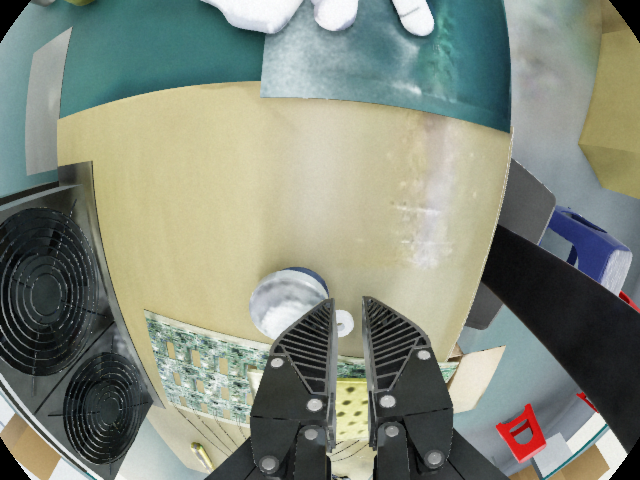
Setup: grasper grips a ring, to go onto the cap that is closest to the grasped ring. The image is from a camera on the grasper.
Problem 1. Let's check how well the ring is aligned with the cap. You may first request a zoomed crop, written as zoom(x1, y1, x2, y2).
zoom(160, 170, 470, 480)
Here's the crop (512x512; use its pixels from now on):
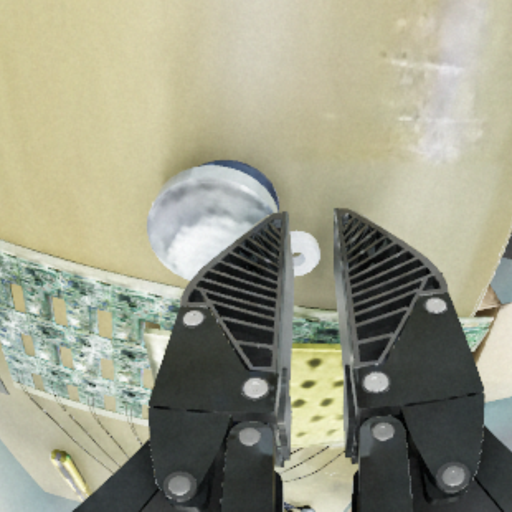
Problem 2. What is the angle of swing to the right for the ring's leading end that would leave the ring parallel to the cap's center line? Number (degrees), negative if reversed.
3
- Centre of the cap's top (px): (212, 238)
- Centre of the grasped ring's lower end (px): (294, 250)
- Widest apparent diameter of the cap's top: 135 px
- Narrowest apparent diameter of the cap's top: 107 px
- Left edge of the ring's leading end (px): (270, 250)
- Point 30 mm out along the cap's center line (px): (201, 299)
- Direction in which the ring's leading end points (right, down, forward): [-0.06, -0.33, 0.94]
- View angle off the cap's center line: 37 degrees
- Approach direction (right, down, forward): [0.00, -0.34, 0.94]
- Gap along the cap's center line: 4.7 mm
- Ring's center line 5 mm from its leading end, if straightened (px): (295, 259)
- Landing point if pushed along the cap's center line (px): (293, 242)
